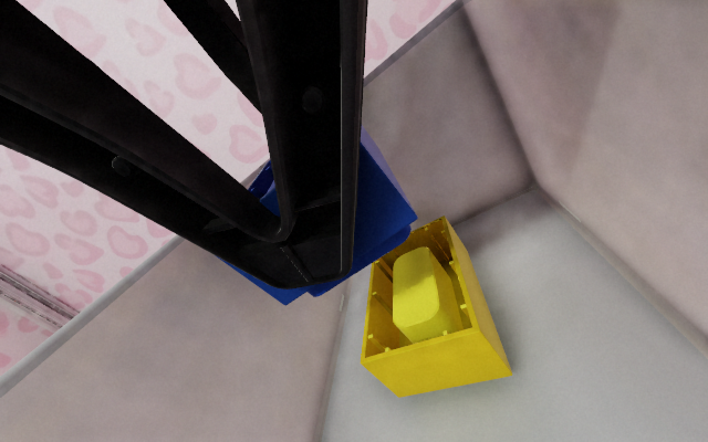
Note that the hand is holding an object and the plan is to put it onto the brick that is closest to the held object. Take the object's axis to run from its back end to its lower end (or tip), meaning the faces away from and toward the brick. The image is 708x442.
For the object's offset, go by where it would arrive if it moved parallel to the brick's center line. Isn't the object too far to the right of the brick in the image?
No

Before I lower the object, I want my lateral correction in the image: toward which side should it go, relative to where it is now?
The right.

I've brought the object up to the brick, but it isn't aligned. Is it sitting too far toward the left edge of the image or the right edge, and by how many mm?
The left edge, 2 mm

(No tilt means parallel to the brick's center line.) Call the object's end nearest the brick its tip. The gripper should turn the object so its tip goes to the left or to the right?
So the tip goes to the left.

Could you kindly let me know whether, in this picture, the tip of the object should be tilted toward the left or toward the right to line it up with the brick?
The tip should be tilted toward the left.

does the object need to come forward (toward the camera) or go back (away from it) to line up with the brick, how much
back, 1 mm

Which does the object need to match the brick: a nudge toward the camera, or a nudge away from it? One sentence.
It needs a nudge away from the camera.

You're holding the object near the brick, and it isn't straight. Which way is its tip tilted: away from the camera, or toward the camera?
away

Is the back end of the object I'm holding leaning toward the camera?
Yes.

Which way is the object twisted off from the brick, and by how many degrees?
Counterclockwise, 10°

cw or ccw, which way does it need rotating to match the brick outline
cw
